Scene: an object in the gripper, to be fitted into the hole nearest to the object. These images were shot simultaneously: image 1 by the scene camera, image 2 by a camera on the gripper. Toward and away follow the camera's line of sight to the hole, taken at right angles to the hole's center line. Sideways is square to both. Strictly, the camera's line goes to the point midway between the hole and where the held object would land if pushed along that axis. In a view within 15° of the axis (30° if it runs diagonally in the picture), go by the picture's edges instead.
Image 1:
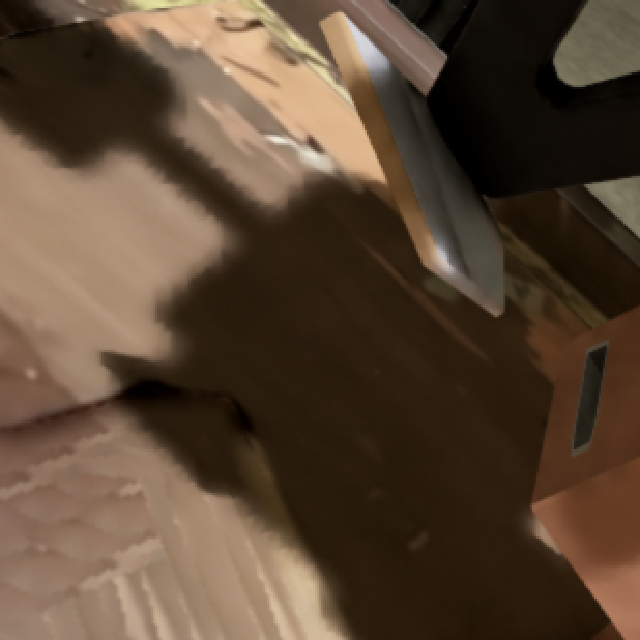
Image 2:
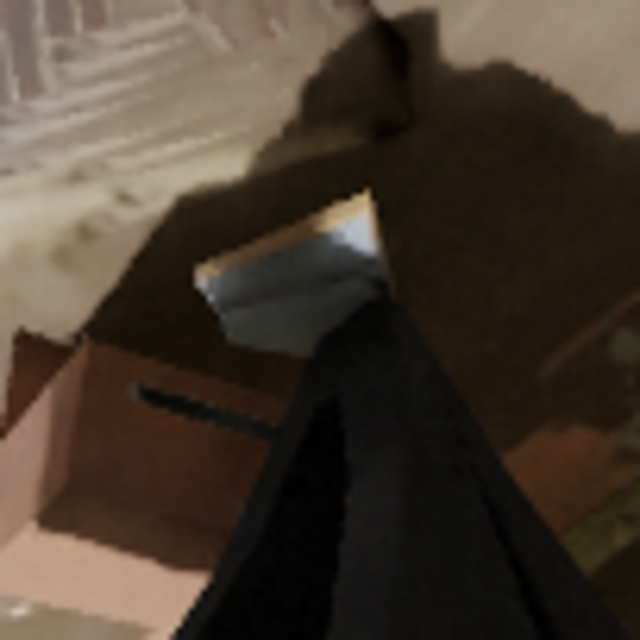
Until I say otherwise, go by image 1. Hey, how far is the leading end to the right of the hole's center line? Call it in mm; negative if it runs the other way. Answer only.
-2.4

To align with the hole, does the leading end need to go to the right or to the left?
Right

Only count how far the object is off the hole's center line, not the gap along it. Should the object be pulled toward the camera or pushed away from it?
pushed

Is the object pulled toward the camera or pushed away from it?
pulled

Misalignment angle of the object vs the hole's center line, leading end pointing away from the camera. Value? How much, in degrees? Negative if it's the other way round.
11

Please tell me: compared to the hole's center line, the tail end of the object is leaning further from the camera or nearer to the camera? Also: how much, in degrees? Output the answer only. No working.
11° nearer

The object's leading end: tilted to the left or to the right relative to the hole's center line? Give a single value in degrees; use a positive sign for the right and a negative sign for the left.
-2
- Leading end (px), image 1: (503, 299)
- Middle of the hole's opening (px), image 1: (590, 394)
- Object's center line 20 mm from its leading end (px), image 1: (424, 172)
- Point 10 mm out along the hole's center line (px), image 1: (550, 335)
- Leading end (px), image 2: (252, 347)
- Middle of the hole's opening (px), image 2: (216, 416)
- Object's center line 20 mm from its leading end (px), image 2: (300, 283)
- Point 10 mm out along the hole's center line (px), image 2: (247, 388)
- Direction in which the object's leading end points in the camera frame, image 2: [-0.35, 0.50, 0.79]
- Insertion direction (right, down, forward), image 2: [-0.51, 0.53, 0.67]
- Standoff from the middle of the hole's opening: 18.5 mm
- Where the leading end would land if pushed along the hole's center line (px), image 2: (195, 402)
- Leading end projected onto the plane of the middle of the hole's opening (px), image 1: (580, 412)
